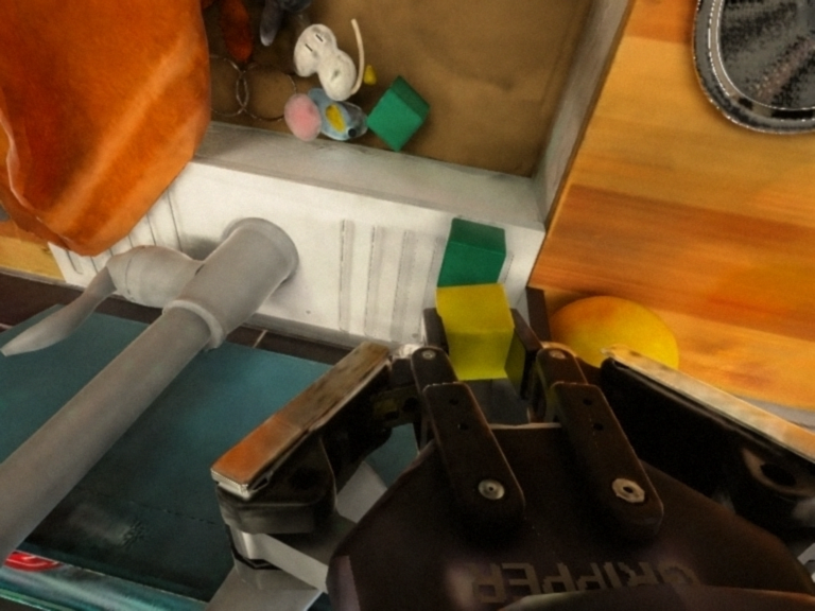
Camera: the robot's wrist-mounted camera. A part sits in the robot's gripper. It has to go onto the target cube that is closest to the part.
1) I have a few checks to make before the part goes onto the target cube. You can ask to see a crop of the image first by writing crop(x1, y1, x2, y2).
crop(360, 220, 570, 430)
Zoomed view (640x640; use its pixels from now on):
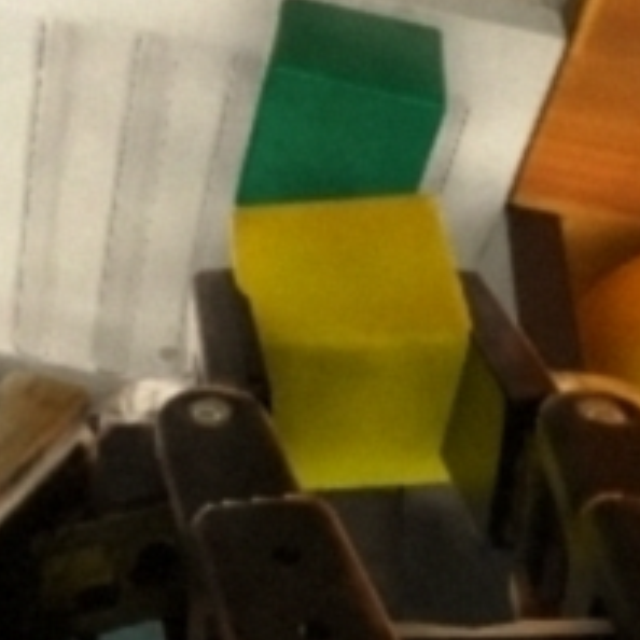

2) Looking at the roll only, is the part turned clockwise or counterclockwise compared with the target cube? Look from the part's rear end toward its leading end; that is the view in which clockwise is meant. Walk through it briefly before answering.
Across its leading end, its midline runs from (233, 279) to (427, 266)
Matched to the target cube, that would run from (235, 262) to (423, 284)
So it's rolled about 14° counterclockwise
Answer: counterclockwise

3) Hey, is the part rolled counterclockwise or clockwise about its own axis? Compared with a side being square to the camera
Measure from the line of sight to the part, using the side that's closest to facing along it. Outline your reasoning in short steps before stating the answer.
Across its leading end, its midline runs from (233, 279) to (427, 266)
Square to the camera, that would run from (234, 289) to (427, 256)
So it's rolled about 9° clockwise
Answer: clockwise

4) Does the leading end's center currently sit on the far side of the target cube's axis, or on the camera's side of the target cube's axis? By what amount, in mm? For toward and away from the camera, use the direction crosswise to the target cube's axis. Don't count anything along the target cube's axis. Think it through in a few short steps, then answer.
Leading end at (330, 273), target cube at (335, 162)
Gap along the axis ≈ 25.5 mm
Pushed straight on, it lands at (338, 181)
Its miss has a component of 18.8 px away from the camera
Scale that way ≈ 5.12 px/mm
Offset = 18.8 / 5.12 = 3.7 mm
Answer: 3.7 mm to the far side

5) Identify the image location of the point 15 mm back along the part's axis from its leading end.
(342, 344)

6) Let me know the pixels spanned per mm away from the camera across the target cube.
5.2

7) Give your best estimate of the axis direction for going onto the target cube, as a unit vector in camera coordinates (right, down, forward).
[0.18, -0.59, 0.79]

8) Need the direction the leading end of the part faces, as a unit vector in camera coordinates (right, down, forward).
[0.00, -0.66, 0.75]

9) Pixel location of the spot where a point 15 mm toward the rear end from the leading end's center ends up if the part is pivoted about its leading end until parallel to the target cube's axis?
(324, 337)

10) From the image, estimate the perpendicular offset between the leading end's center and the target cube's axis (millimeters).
3.7
